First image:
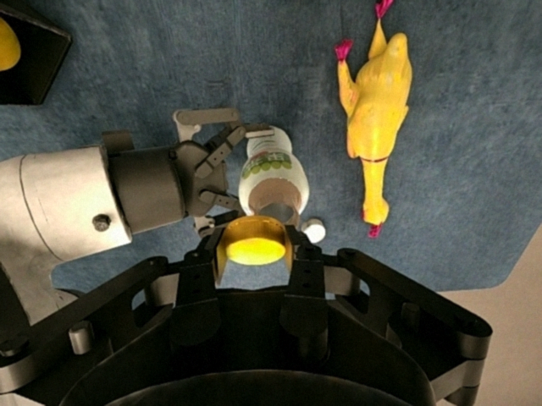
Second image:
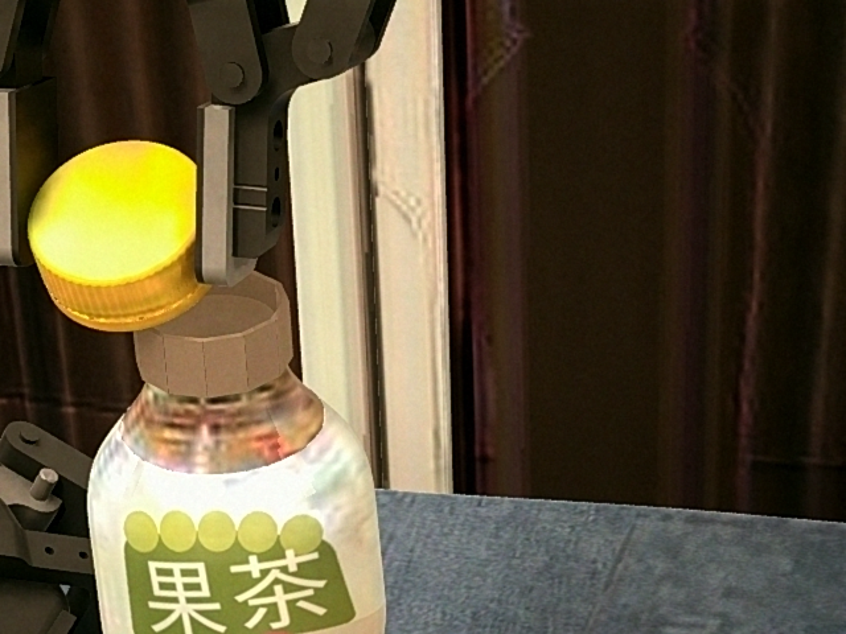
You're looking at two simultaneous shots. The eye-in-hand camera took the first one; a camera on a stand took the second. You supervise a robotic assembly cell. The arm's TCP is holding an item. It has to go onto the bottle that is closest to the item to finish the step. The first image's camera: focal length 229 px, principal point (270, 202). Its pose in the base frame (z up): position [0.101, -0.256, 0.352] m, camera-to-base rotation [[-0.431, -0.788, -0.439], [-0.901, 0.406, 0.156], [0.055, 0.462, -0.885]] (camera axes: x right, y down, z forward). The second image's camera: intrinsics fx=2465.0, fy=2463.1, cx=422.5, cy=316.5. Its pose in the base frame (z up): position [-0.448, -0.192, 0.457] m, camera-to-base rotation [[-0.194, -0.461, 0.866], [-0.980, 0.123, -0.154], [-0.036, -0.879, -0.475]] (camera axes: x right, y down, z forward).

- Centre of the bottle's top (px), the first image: (276, 221)
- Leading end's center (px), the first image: (255, 230)
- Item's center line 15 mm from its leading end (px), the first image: (255, 251)
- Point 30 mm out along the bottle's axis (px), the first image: (280, 247)
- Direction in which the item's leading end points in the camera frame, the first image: [-0.05, -0.80, 0.60]
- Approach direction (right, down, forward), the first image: [-0.06, -0.46, 0.88]
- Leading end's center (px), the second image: (135, 258)
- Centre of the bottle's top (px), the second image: (209, 303)
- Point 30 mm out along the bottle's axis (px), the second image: (198, 175)
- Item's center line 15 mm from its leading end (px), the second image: (119, 214)
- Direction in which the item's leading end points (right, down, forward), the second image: [0.14, 0.59, 0.79]
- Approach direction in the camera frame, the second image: [0.04, 0.88, 0.48]
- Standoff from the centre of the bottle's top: 10 mm
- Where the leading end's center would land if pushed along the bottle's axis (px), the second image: (139, 299)
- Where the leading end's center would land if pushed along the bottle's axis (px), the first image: (255, 223)

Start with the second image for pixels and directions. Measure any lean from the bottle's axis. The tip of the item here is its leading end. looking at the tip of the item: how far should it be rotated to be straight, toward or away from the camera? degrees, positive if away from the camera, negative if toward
-24°

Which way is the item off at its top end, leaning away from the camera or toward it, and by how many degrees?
Toward the camera, 24°

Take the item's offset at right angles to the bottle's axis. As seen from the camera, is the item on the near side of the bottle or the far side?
far

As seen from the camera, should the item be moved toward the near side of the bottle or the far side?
near

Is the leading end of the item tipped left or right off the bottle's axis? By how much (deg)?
Right, 9 degrees
